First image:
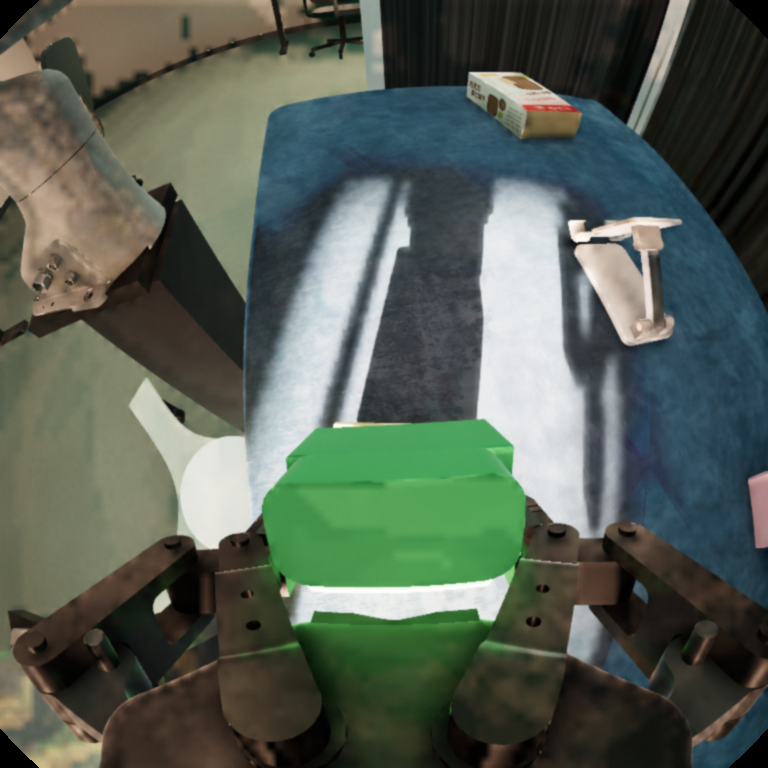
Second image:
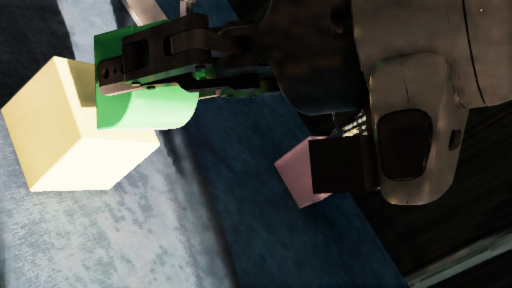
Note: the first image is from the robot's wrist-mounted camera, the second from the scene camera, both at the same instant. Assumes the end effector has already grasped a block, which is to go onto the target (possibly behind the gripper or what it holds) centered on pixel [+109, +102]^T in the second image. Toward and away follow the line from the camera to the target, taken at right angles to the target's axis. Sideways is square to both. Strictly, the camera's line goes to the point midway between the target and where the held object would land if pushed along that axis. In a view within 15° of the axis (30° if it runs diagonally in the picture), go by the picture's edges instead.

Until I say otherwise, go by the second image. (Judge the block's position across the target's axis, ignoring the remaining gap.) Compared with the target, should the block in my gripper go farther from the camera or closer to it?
It should go farther from the camera.
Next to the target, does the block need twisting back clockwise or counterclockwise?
clockwise
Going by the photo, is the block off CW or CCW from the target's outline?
It's off 4° CCW.
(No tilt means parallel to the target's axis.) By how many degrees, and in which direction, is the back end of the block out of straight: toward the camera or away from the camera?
17°, toward the camera
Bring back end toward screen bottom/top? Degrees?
Toward screen top, 22°
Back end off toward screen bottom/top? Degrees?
Toward screen bottom, 22°
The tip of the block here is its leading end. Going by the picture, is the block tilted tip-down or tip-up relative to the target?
tip-up
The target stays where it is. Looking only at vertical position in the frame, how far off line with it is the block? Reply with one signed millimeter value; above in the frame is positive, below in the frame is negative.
-2.3 mm
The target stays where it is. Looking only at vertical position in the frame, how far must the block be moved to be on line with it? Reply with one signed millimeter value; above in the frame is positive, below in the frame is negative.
+2.3 mm
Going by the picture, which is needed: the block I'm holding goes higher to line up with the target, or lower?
higher
